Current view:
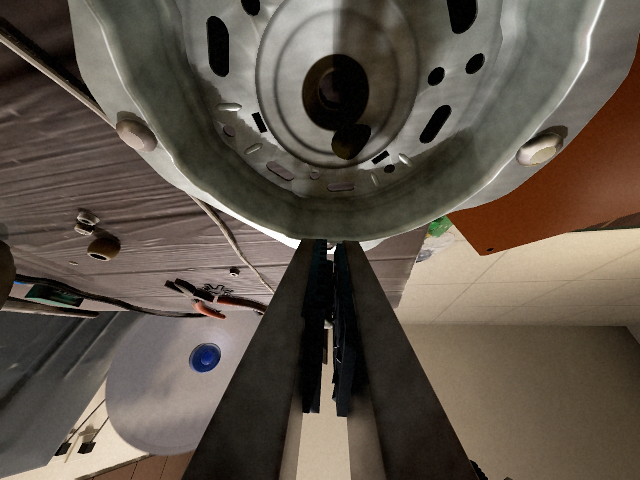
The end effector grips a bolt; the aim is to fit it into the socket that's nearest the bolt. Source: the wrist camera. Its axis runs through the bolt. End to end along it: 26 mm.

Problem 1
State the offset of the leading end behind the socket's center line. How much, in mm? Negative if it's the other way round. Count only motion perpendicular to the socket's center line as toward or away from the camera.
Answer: 3.0

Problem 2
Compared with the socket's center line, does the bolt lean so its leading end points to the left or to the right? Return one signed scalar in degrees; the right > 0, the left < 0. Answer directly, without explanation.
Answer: 1

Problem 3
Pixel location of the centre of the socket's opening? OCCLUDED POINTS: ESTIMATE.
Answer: (327, 247)

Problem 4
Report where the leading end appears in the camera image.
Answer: (328, 260)

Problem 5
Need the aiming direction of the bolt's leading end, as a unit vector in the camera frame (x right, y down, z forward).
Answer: [0.06, -0.85, 0.53]

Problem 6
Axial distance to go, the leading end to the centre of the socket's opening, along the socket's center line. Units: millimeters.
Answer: 4.7 mm

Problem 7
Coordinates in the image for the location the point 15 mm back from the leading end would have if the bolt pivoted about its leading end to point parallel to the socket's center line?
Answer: (327, 295)

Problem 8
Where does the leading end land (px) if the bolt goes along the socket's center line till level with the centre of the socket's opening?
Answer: (328, 250)
